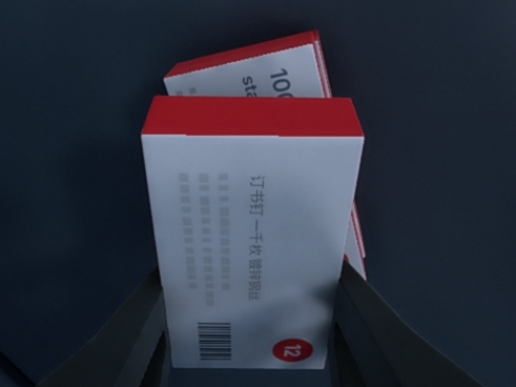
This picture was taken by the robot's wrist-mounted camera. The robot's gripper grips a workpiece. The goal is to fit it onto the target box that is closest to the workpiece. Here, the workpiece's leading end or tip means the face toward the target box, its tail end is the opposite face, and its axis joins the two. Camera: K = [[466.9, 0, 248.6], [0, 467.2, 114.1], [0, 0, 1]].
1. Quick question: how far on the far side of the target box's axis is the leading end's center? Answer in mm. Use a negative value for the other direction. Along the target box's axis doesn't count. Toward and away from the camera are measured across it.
+1.2
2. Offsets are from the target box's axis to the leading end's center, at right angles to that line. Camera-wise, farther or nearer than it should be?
Farther
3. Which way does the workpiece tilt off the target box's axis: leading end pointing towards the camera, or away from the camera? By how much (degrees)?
towards, 9.5°
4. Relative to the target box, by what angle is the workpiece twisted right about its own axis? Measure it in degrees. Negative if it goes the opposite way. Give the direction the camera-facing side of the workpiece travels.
+16.5
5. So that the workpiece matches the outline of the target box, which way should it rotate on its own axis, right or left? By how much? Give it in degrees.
left, 16.5°
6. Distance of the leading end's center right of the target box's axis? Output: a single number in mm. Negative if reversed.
-3.3
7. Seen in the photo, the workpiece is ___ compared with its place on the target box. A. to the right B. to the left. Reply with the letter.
B
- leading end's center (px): [250, 227]
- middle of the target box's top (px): [271, 187]
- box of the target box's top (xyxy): [160, 40, 368, 300]
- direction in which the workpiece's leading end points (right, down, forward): [0.00, -0.53, 0.85]
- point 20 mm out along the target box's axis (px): [264, 235]
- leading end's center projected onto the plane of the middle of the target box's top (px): [257, 189]
